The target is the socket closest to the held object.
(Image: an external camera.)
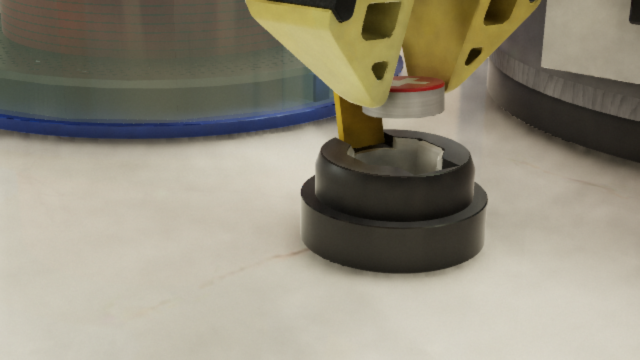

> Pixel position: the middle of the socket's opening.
(399, 152)
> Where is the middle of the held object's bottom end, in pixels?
(403, 111)
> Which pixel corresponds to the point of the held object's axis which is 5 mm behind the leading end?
(403, 93)
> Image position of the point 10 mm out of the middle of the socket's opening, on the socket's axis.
(401, 117)
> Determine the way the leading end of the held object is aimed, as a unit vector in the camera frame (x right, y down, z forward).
[0.03, 0.97, 0.25]
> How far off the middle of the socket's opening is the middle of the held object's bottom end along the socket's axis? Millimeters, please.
11.8 mm
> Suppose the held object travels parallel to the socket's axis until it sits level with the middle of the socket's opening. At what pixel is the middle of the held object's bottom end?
(401, 153)
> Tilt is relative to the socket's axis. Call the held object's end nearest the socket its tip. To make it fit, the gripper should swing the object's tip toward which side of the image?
Left
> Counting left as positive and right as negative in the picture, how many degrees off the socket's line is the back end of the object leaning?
3°
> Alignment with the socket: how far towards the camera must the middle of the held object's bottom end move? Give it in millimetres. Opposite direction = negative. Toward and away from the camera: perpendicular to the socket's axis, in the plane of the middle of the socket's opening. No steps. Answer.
-0.1
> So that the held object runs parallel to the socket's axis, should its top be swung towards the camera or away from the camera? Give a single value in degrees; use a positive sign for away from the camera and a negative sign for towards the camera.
-5
